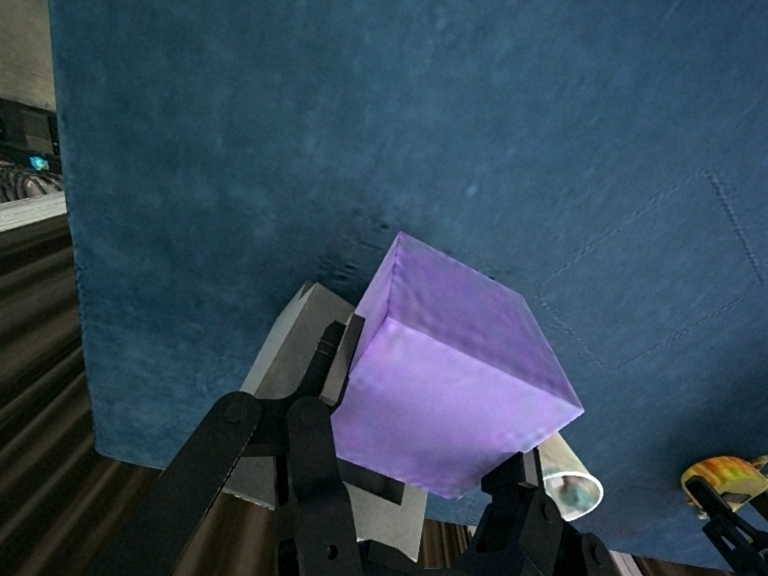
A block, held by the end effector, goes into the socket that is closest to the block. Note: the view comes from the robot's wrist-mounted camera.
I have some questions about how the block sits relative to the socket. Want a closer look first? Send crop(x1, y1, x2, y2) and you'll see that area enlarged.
crop(240, 186, 630, 576)
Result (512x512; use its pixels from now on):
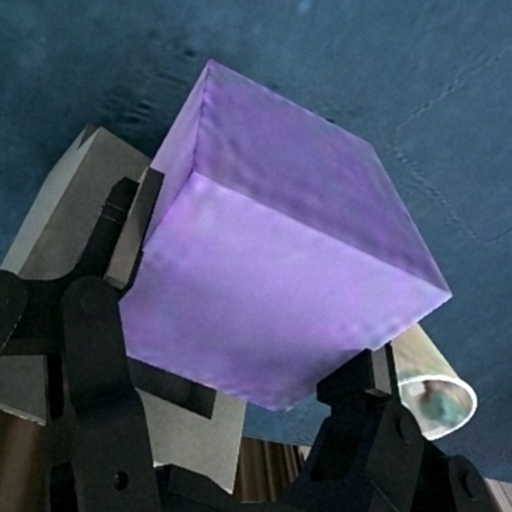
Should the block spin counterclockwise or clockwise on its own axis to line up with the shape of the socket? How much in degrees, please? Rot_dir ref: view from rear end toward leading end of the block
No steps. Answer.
counterclockwise, 1°
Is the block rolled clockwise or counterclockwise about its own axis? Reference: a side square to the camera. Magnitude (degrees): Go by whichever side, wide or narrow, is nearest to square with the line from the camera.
counterclockwise, 27°
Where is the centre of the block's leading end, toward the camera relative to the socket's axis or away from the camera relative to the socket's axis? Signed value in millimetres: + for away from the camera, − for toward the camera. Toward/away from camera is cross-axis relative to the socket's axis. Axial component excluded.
-1
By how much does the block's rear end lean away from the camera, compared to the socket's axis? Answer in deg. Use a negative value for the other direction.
1
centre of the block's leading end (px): (196, 288)
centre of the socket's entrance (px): (165, 296)
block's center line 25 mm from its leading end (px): (228, 249)
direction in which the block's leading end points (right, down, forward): [-0.45, 0.74, 0.50]
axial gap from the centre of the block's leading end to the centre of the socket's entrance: 24 mm
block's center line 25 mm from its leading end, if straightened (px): (239, 278)
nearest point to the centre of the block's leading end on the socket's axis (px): (198, 288)
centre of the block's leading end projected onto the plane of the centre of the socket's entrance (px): (164, 296)
